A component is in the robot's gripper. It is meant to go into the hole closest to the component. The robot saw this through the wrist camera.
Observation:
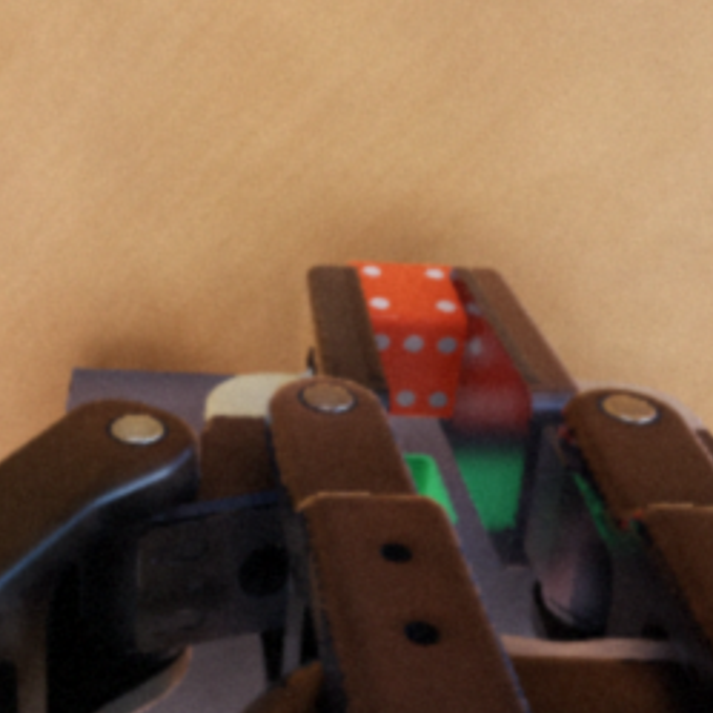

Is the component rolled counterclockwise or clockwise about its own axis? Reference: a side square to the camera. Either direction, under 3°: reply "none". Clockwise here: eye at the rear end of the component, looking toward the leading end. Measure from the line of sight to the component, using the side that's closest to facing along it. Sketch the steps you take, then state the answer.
Across its leading end, its midline runs from (336, 384) to (451, 389)
Square to the camera, that would run from (337, 377) to (452, 396)
So it's rolled about 12° counterclockwise
Answer: Counterclockwise
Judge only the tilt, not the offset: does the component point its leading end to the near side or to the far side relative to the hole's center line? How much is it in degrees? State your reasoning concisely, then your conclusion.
Leading end at (394, 386)
10 mm back along its center line: (403, 323)
If it were straight, that would be at (401, 318)
The difference has a component of 3.8 px to the near side
At about 3.06 px/mm, that's 3.8 / 3.06 = 1.2 mm
Its rear end leans asin(1.2 / 10) = 7° that way, so its leading end points to the far side
Answer: 7° to the far side
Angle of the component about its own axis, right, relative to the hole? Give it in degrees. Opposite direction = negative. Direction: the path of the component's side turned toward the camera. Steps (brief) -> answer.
Across its leading end, its midline runs from (336, 384) to (451, 389)
Matched to the hole, that would run from (337, 384) to (451, 389)
So it's rolled about 1° left
Answer: -1
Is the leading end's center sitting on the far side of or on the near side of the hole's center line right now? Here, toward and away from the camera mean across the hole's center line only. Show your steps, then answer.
Leading end at (394, 386), hole at (380, 486)
Gap along the axis ≈ 12.6 mm
Pushed straight in, it lands at (384, 469)
Its miss has a component of 17.2 px to the far side
Scale that way ≈ 3.8 px/mm
Offset = 17.2 / 3.8 = 4.5 mm
Answer: Far side
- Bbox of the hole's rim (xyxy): [313, 452, 452, 522]
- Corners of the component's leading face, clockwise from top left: (331, 352), (441, 357), (462, 424), (342, 418)
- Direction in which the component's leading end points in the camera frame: [-0.02, 0.90, 0.44]
